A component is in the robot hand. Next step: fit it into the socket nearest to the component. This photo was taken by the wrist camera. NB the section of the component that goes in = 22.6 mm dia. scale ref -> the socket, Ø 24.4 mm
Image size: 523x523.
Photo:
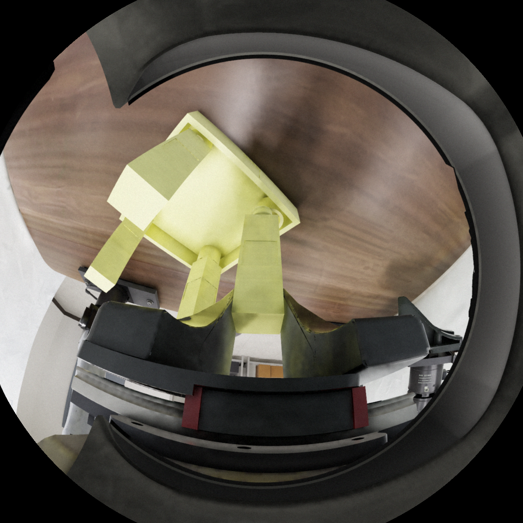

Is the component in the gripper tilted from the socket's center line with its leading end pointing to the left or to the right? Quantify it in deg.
0°
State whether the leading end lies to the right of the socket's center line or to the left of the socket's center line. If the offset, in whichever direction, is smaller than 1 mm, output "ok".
Left
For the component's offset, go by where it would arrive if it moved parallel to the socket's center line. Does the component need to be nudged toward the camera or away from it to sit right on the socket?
Away from it
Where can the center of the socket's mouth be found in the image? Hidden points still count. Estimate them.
(269, 220)
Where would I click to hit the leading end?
(262, 213)
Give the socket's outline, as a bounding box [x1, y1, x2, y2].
[257, 211, 280, 229]
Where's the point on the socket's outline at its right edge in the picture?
(280, 220)
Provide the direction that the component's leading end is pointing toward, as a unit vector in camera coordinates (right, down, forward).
[0.02, -0.72, 0.69]
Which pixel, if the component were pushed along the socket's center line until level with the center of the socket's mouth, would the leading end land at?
(262, 211)
